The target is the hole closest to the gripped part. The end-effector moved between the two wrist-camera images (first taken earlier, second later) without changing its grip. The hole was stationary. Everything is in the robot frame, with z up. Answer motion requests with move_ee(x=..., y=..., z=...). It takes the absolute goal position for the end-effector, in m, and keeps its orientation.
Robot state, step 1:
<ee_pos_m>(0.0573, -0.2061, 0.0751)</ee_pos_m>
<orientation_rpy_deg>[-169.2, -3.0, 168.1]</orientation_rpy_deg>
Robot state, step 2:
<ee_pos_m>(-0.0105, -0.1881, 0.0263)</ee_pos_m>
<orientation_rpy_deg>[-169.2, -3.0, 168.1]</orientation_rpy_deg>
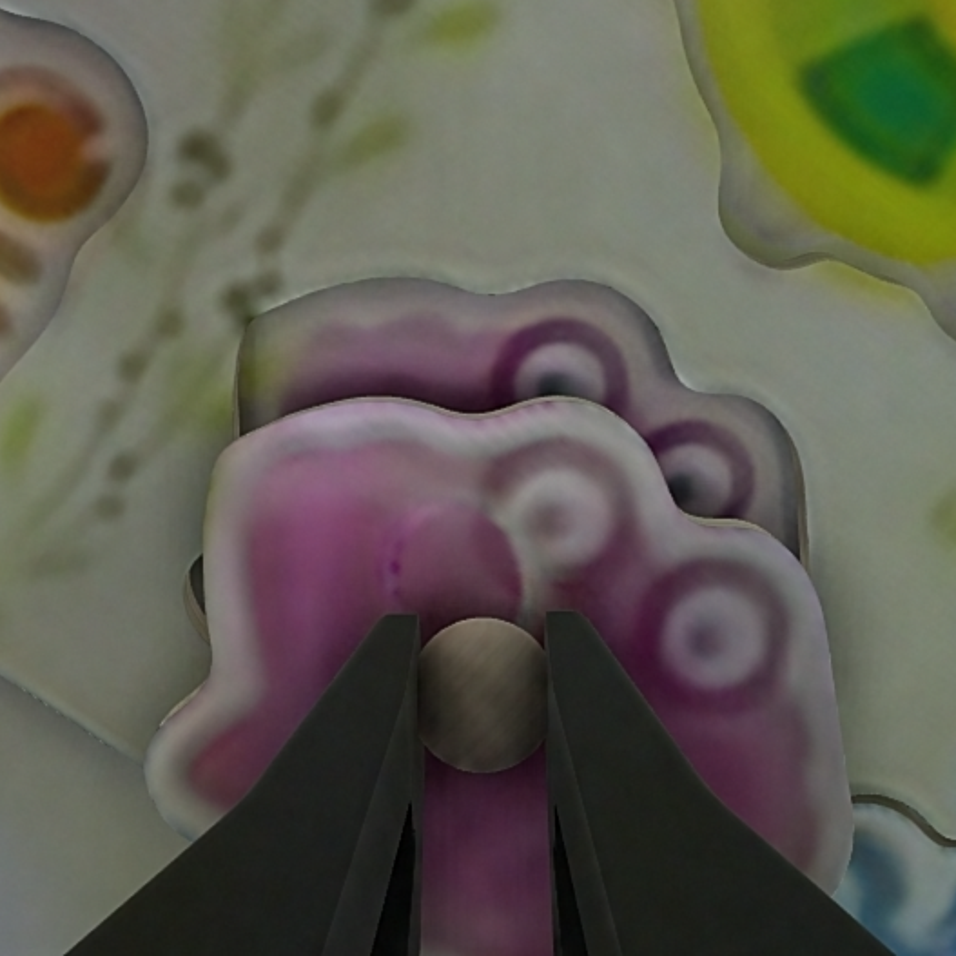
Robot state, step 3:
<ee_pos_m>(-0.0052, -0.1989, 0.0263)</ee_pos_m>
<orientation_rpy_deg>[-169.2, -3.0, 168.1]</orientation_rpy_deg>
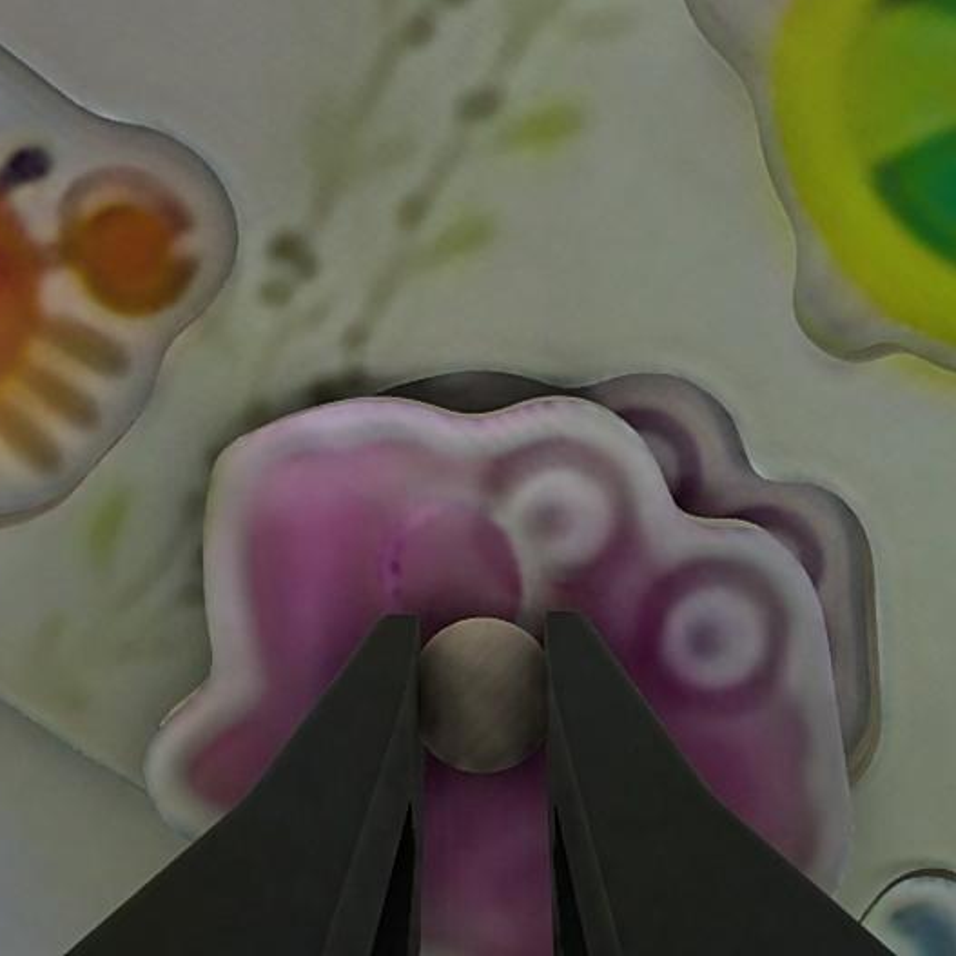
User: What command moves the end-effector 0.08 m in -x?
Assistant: move_ee(x=-0.0852, y=-0.1989, z=0.0263)

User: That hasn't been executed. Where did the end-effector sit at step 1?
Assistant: (0.0573, -0.2061, 0.0751)
